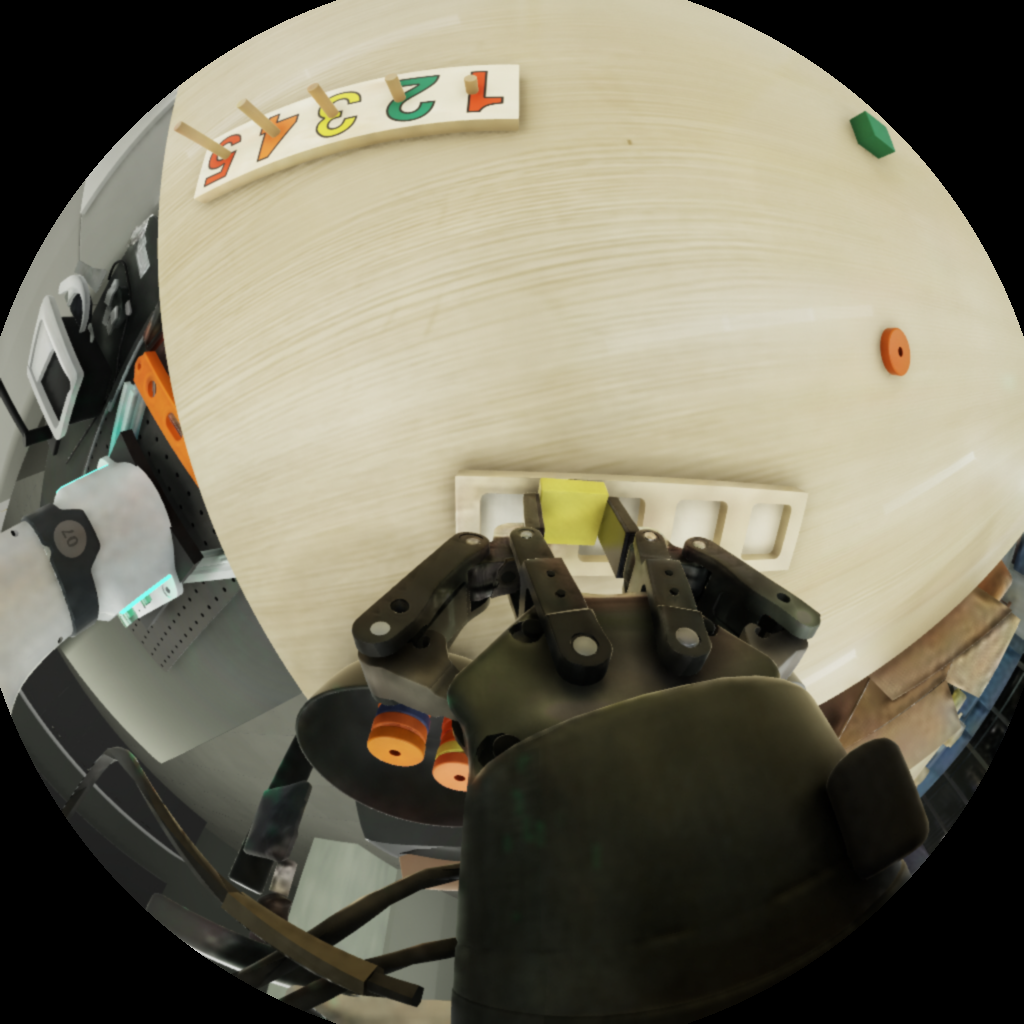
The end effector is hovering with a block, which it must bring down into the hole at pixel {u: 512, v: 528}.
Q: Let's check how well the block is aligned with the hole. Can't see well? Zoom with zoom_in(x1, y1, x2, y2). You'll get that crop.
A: zoom_in(400, 320, 720, 640)
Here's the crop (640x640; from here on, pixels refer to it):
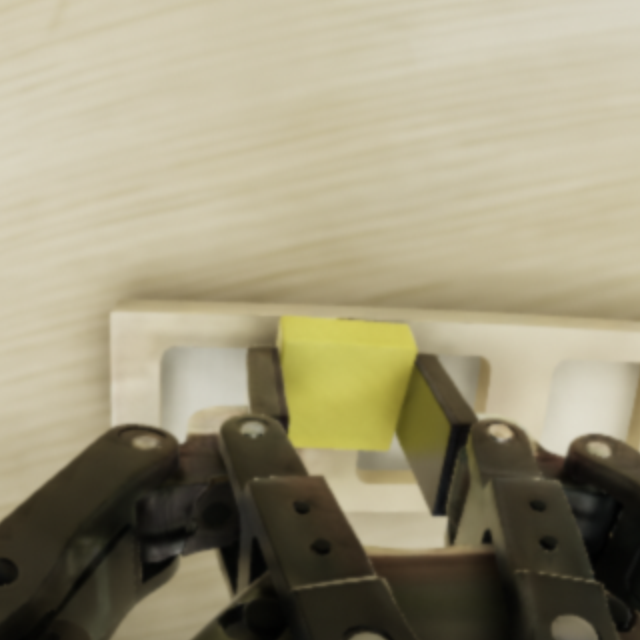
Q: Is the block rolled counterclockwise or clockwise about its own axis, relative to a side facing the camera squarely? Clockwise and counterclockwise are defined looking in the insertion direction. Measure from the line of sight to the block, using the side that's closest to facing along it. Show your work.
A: Across its leading end, its midline runs from [272, 368] to [395, 376]
Square to the camera, that would run from [273, 385] to [396, 359]
So it's rolled about 19° clockwise
Answer: Clockwise
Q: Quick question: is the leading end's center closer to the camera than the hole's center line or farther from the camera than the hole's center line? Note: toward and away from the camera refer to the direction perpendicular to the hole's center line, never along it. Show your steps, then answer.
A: Leading end at [334, 372], hole at [225, 417]
Gap along the axis ≈ 7.0 mm
Pushed straight in, it lands at [331, 363]
Its miss has a component of 31.1 px closer to the camera
Scale that way ≈ 3.76 px/mm
Offset = 31.1 / 3.76 = 8.3 mm
Answer: Closer
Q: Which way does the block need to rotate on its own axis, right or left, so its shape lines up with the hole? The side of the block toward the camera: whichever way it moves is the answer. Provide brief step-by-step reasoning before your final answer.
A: Across its leading end, its midline runs from [272, 368] to [395, 376]
Matched to the hole, that would run from [271, 370] to [396, 373]
So it's rolled about 2° right
Answer: Left
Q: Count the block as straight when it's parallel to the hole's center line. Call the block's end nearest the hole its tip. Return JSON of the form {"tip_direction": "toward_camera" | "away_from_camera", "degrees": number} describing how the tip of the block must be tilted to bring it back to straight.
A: {"tip_direction": "away_from_camera", "degrees": 19}
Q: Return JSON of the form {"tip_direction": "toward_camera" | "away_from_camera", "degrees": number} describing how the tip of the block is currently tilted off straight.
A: {"tip_direction": "toward_camera", "degrees": 19}
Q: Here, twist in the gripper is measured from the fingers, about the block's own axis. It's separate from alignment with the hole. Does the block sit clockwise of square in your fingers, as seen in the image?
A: Yes
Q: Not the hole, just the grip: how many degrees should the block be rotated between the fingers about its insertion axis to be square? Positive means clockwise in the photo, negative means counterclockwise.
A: -2°
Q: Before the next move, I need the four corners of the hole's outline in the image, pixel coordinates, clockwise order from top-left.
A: [159, 345], [296, 350], [287, 483], [159, 479]
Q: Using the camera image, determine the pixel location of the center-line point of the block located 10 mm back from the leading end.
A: [340, 398]
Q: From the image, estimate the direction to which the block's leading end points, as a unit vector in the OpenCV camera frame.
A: [-0.01, -0.61, 0.79]
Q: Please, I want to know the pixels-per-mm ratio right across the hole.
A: 3.9
